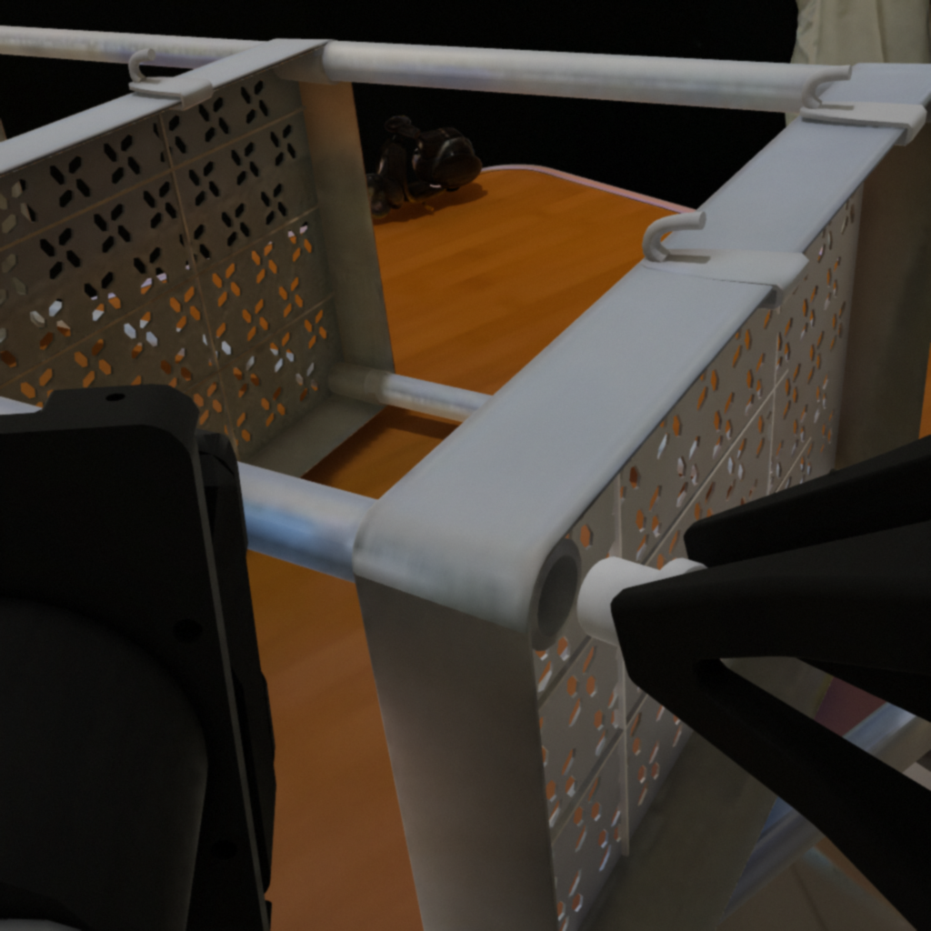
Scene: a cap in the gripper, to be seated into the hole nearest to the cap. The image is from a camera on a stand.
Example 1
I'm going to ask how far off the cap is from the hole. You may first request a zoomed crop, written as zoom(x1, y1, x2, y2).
zoom(460, 470, 660, 670)
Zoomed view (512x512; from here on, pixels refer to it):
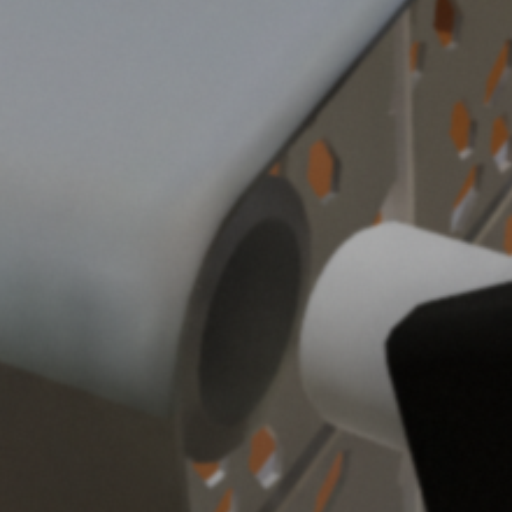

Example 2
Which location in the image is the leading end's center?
(356, 320)

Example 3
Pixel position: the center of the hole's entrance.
(249, 322)

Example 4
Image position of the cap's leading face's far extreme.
(407, 336)

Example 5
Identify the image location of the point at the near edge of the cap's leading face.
(302, 302)

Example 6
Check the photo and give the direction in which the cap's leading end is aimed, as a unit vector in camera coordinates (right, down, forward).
[-0.75, -0.21, 0.63]

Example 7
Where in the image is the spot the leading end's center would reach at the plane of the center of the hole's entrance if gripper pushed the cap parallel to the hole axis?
(246, 286)

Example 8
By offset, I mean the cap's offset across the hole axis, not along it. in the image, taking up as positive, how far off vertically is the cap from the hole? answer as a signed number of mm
+2 mm

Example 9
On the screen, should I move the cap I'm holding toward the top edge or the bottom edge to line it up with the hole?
bottom

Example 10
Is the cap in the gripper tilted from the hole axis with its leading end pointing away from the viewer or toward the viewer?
Away

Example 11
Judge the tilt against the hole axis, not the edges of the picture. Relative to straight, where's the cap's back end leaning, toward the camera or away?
It's leaning toward the camera.

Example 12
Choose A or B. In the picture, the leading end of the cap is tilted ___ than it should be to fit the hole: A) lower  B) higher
B

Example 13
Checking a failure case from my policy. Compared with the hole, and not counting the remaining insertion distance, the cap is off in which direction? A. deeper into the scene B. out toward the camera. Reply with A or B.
B

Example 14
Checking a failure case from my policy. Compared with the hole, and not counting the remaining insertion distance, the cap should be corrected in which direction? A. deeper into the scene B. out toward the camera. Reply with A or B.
A

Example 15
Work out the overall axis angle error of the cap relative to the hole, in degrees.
11
